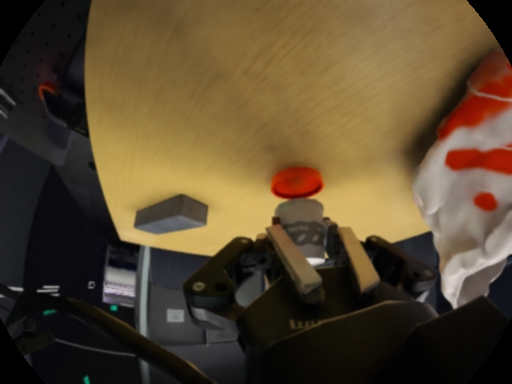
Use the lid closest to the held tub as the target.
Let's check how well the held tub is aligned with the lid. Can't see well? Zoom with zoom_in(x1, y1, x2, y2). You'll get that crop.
zoom_in(240, 160, 380, 300)
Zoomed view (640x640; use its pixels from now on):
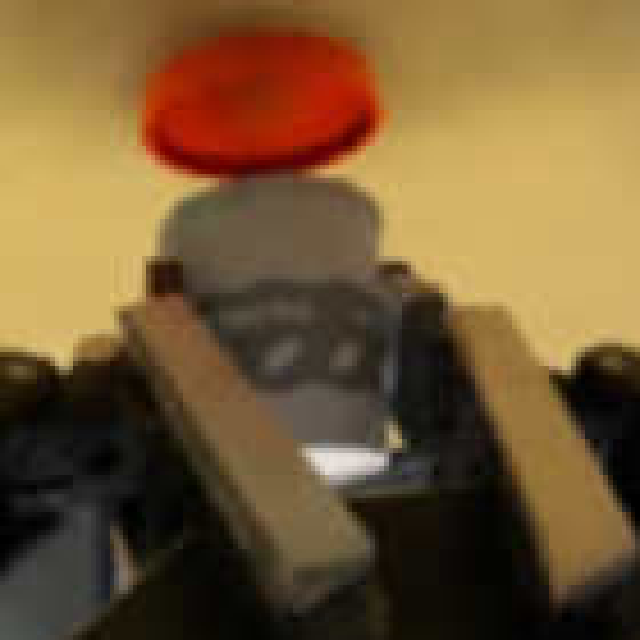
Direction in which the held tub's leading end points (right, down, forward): [0.02, -0.84, 0.54]
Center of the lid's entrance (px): (263, 132)
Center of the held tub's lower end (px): (270, 229)
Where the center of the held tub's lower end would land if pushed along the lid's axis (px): (261, 133)
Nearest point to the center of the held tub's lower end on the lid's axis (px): (272, 229)
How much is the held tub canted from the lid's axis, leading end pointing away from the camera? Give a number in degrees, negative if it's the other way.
7
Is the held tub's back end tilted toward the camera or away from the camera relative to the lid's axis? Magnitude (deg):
Toward, 7°
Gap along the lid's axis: 21.7 mm
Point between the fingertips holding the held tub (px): (273, 305)
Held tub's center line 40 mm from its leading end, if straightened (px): (285, 428)
